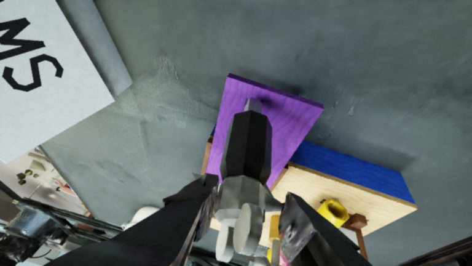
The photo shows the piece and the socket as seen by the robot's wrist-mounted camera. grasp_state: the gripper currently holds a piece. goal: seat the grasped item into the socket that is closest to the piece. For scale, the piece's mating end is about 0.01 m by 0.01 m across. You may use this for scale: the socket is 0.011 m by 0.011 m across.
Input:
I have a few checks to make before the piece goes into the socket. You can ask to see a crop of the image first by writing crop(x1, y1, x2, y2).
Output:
crop(220, 70, 320, 170)
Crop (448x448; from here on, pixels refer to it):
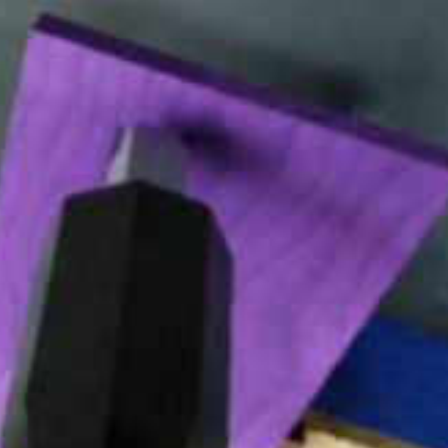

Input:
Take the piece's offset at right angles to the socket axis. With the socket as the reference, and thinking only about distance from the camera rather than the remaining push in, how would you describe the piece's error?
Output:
Closer to the camera than the target

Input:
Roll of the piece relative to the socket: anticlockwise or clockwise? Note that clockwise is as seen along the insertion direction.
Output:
clockwise

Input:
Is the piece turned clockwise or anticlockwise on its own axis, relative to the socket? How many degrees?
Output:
8° clockwise

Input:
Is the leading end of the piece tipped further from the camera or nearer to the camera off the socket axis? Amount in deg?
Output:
6° nearer

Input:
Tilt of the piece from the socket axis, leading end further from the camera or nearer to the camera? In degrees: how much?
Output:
6° nearer

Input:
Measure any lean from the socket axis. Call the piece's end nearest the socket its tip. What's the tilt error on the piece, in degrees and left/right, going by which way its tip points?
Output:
6° left

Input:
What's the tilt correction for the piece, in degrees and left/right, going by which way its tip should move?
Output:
6° right

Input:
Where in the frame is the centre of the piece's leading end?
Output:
[149, 143]

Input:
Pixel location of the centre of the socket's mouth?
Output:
[144, 166]

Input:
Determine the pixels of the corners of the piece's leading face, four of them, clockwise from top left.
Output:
[137, 116], [183, 134], [161, 168], [117, 151]

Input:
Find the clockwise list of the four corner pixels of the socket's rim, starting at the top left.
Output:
[121, 128], [187, 150], [166, 202], [104, 181]

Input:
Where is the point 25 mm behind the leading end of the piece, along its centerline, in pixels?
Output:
[135, 254]

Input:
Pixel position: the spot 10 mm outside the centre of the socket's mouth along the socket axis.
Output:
[134, 200]

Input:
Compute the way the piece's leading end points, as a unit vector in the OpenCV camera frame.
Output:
[0.14, -0.75, 0.65]

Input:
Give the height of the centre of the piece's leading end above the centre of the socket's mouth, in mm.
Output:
4

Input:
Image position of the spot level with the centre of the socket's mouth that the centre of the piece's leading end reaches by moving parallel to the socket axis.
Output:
[153, 130]
